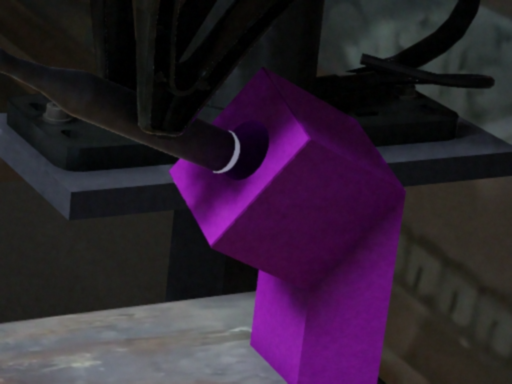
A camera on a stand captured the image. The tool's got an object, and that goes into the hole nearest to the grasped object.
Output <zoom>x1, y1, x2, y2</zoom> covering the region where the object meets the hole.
<zoom>80, 40, 300, 260</zoom>
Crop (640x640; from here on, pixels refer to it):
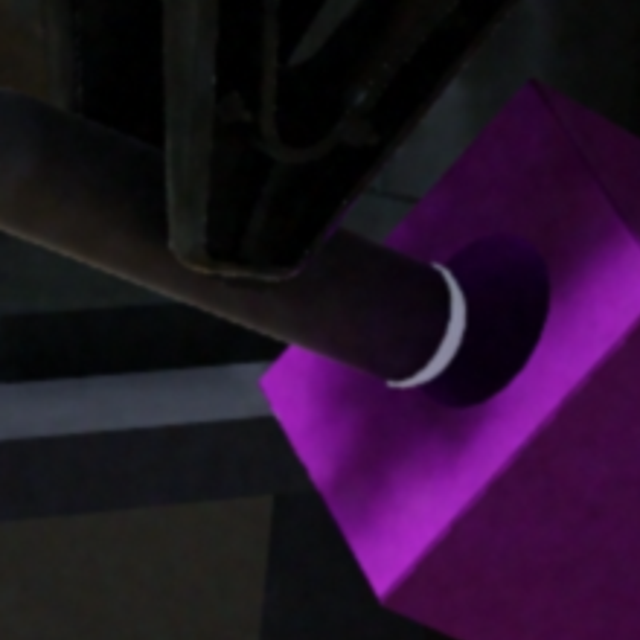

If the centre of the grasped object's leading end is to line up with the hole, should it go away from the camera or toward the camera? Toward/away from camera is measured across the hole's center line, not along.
Toward

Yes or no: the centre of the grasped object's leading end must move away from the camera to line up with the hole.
No

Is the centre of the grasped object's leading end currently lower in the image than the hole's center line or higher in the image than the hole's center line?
Lower

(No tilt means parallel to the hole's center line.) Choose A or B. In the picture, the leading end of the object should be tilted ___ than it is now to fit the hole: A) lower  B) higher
A

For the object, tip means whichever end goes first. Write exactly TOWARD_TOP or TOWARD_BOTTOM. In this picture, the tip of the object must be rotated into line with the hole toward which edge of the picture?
TOWARD_BOTTOM

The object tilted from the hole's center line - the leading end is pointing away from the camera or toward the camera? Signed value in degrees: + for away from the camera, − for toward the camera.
-1.4

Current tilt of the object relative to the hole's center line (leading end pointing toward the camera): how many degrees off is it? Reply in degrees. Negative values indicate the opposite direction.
1.4

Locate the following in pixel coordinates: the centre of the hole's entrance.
[479, 320]

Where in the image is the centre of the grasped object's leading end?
[432, 332]

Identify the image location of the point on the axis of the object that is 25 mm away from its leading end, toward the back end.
[251, 258]

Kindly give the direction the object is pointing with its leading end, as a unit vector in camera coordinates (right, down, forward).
[0.70, 0.28, 0.66]

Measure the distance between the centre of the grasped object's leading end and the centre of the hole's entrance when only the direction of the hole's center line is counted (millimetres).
1.3 mm

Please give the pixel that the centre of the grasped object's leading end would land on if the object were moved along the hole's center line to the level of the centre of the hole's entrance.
[441, 337]

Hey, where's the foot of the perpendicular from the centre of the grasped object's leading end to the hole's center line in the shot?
[470, 316]

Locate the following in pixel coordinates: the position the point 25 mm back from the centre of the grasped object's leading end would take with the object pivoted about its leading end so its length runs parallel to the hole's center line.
[261, 245]
